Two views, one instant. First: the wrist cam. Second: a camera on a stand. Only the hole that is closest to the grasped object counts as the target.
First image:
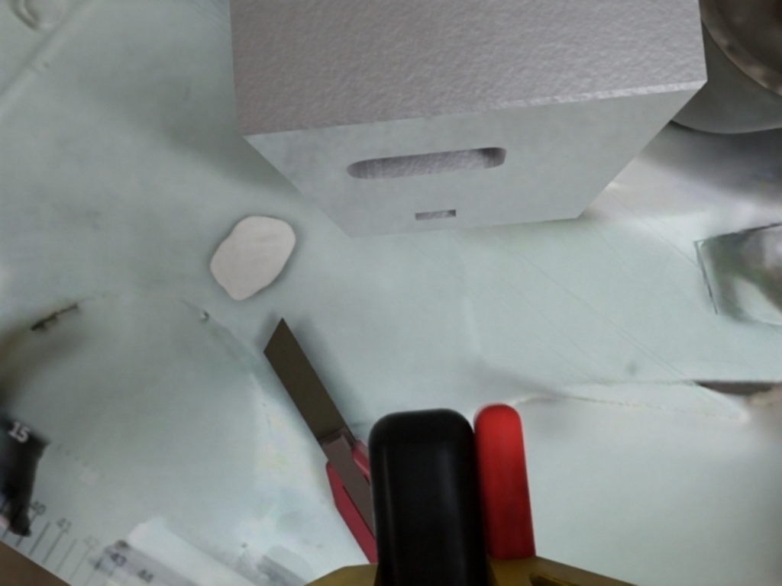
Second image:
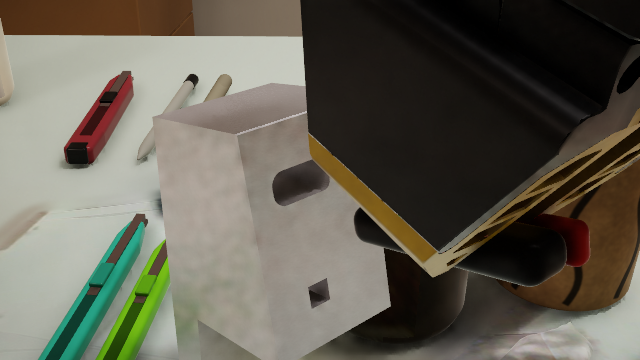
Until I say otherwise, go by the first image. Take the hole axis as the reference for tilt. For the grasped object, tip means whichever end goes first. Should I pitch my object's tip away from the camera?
No.
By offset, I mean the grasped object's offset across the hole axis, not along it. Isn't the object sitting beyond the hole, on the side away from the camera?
Yes
